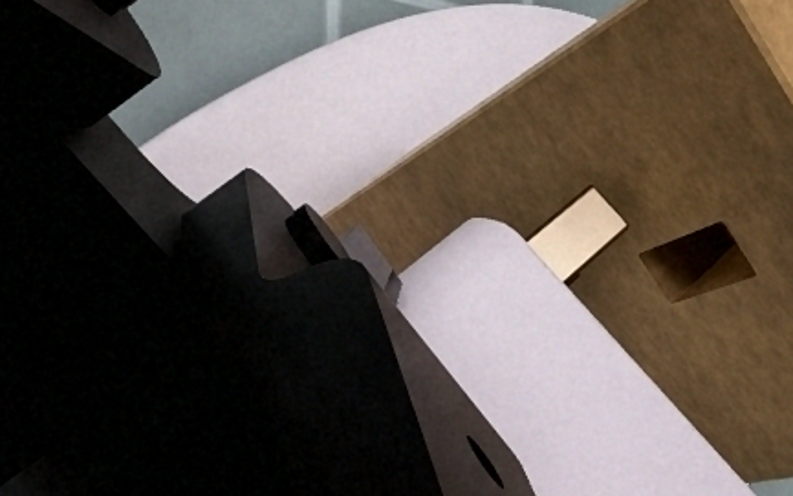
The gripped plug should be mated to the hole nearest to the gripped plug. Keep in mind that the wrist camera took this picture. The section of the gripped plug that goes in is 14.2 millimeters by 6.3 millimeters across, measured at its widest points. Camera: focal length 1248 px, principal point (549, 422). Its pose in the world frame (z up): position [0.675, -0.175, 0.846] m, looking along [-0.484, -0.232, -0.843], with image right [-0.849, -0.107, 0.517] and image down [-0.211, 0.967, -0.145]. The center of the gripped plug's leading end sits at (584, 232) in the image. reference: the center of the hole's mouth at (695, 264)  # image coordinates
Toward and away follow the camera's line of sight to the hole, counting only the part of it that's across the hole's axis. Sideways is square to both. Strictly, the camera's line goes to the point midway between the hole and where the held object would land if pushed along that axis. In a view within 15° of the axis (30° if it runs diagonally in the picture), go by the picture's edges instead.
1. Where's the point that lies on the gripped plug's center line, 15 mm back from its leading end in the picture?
(498, 306)

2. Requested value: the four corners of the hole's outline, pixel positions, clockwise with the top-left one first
(637, 254), (722, 220), (757, 275), (670, 304)

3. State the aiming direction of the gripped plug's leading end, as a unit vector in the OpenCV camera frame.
[0.62, -0.60, 0.50]

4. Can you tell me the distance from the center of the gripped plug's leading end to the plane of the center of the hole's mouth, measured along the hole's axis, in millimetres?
3.7

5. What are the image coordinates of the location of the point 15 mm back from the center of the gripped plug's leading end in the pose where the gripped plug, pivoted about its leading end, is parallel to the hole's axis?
(498, 307)

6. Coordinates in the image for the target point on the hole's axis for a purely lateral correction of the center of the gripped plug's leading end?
(675, 283)

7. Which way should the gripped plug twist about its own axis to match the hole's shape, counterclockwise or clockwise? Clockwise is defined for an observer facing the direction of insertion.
Clockwise

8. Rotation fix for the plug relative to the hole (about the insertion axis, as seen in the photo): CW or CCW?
CW

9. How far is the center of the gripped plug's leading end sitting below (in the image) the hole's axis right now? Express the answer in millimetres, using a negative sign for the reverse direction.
-10.8

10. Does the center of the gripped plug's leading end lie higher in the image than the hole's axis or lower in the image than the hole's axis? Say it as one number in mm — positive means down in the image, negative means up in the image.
-10.8

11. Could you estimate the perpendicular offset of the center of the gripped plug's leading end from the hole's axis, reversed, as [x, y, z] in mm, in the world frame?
[-7.2, 6.1, 8.1]

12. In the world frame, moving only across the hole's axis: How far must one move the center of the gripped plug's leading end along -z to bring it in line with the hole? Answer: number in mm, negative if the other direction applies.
-8.1

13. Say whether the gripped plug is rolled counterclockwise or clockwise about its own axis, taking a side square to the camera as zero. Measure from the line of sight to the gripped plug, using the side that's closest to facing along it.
Counterclockwise

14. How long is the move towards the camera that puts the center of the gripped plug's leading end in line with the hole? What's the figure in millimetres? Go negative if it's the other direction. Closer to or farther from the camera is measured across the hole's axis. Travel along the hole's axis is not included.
+6.1

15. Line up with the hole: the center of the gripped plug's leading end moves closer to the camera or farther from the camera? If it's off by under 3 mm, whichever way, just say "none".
Closer

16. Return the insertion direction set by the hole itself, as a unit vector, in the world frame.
[-0.64, -0.77, 0.00]
